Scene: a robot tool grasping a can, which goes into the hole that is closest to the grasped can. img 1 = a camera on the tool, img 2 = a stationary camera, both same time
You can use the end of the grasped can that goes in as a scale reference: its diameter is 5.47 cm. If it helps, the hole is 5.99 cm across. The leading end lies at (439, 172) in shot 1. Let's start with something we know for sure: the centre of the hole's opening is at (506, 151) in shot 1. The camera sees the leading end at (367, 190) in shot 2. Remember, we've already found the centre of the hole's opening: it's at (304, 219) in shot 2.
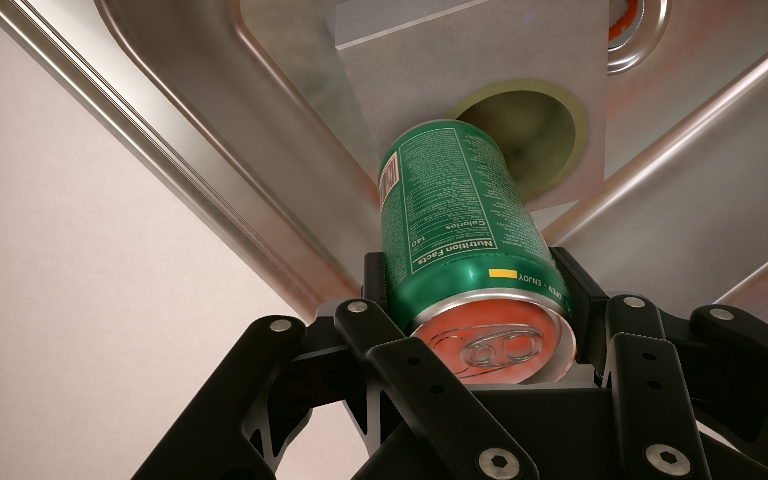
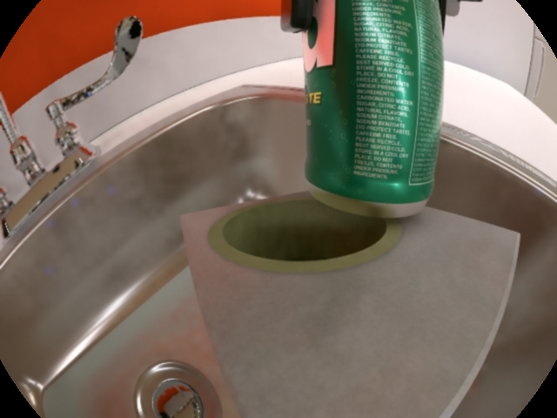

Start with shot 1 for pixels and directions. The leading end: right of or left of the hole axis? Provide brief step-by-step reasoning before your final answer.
Leading end at (439, 172), hole at (506, 151)
Gap along the axis ≈ 7.2 mm
Pushed straight in, it lands at (437, 162)
Its miss has a component of 69.4 px left
Scale that way ≈ 2.3 px/mm
Offset = 69.4 / 2.3 = 30.2 mm
=> left
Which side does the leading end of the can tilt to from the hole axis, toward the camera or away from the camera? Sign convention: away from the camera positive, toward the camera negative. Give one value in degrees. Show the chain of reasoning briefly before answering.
If it were straight, the can would be seen about 41° from end-on
It's seen about 31° from end-on
Its rear end leans 41 - 31 = 10° toward the camera, so its leading end points away from the camera
=> 10
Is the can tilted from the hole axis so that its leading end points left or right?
left
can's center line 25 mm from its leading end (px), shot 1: (447, 204)
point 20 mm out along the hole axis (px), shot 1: (516, 180)
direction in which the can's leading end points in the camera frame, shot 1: [-0.04, -0.62, 0.79]
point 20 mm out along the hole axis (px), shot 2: (301, 165)
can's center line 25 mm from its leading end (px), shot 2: (373, 131)
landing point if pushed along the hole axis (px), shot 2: (366, 207)
